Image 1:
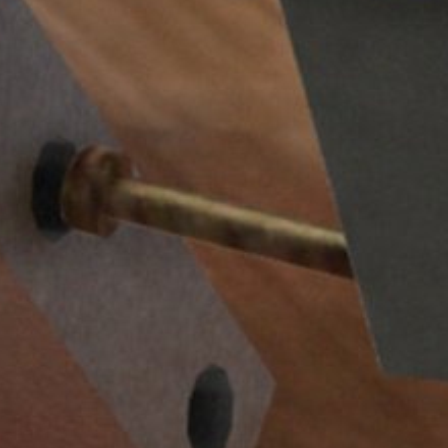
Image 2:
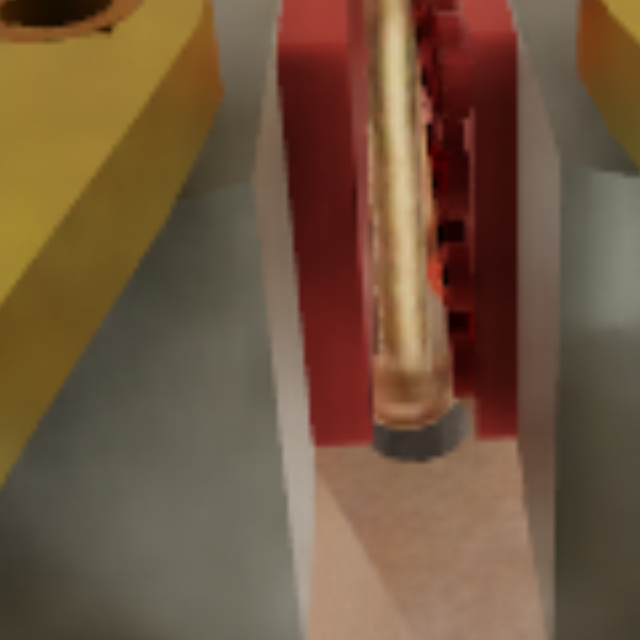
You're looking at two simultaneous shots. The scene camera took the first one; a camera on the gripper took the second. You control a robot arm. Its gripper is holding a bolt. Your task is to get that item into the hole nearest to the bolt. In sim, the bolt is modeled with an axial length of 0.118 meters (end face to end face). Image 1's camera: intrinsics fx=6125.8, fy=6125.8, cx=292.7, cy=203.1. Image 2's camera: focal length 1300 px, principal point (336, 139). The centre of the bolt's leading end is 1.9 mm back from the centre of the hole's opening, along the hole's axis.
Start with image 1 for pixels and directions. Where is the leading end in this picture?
(75, 185)
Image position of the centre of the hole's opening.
(56, 188)
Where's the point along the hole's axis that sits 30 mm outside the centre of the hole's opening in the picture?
(337, 210)
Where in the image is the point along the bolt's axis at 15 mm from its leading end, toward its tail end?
(217, 222)
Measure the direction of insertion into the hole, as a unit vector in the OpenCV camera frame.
[-0.90, -0.07, 0.44]
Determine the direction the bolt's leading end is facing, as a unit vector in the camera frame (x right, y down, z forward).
[-0.91, -0.23, 0.33]
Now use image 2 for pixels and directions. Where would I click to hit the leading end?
(408, 409)
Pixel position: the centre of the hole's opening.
(414, 423)
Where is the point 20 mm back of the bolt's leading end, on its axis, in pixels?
(398, 204)
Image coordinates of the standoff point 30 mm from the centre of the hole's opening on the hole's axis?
(397, 140)
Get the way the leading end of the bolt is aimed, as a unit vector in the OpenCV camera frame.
[0.06, 0.95, 0.30]
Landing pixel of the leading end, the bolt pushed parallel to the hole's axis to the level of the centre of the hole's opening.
(409, 425)
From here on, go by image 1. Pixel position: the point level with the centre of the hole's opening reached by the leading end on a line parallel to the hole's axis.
(58, 184)
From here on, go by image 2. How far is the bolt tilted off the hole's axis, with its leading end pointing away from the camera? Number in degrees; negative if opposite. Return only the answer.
-11
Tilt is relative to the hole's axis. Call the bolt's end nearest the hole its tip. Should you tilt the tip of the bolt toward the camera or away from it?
away
